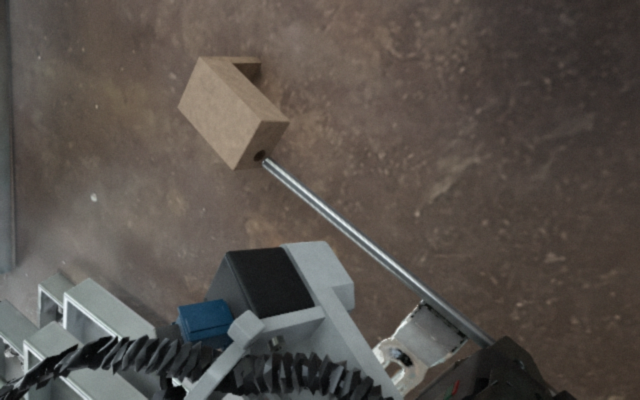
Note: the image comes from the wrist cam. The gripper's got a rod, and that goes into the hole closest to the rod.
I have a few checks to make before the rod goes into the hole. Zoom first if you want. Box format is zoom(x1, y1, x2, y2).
zoom(230, 120, 330, 220)
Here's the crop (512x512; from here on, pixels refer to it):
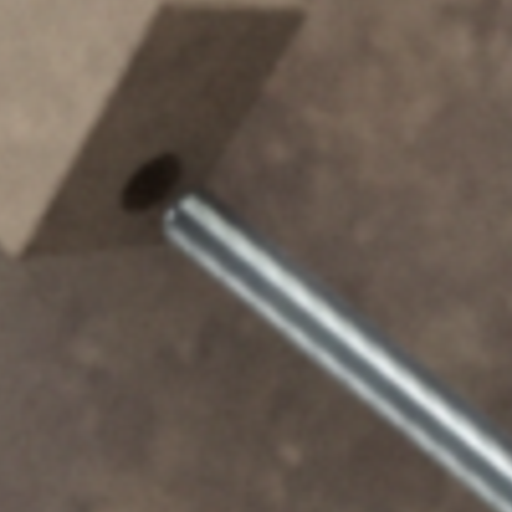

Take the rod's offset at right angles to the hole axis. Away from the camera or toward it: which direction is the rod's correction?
Toward the camera.

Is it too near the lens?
No

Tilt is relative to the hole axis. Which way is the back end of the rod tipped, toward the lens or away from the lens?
Away from the lens

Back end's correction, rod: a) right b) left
b

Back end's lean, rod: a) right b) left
a

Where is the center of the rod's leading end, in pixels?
[180, 208]

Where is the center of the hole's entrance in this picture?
[152, 183]

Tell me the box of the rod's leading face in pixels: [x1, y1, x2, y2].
[157, 181, 203, 234]

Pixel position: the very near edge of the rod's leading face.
[171, 197]

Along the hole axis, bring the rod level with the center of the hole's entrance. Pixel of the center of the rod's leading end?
[164, 190]

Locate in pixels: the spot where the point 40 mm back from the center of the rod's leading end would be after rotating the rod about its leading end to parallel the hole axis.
[407, 451]
